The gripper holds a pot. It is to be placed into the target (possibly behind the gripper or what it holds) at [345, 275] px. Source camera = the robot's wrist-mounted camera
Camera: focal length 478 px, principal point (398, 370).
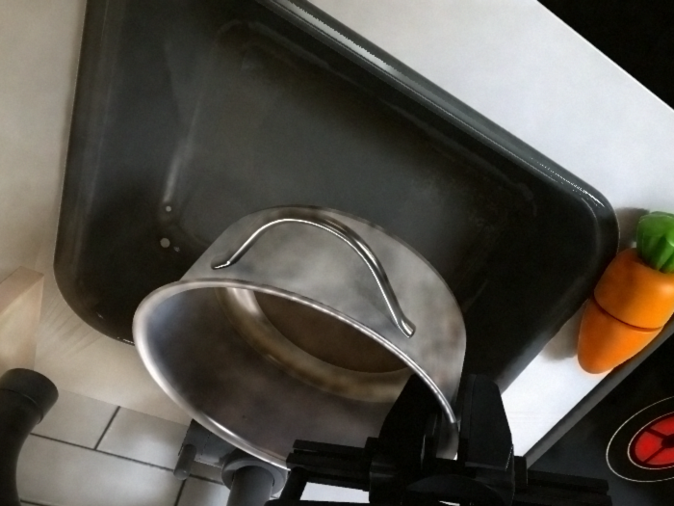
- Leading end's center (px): (342, 310)
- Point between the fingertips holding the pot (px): (453, 393)
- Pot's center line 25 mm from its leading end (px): (321, 353)
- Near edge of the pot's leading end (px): (335, 211)
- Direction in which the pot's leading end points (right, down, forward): [0.27, -0.77, 0.58]
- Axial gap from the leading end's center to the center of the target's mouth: 33 mm
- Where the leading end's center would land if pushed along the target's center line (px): (344, 273)
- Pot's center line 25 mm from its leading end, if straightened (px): (340, 345)

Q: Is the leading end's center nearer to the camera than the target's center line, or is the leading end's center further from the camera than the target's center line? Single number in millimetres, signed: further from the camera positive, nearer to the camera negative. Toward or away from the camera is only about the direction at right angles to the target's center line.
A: -1

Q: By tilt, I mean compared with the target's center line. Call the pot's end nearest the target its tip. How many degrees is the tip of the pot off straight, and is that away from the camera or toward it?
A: 16°, toward the camera

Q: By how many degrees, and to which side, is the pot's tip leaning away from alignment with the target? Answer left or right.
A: 18 degrees, right

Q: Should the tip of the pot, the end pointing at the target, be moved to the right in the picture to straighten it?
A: No
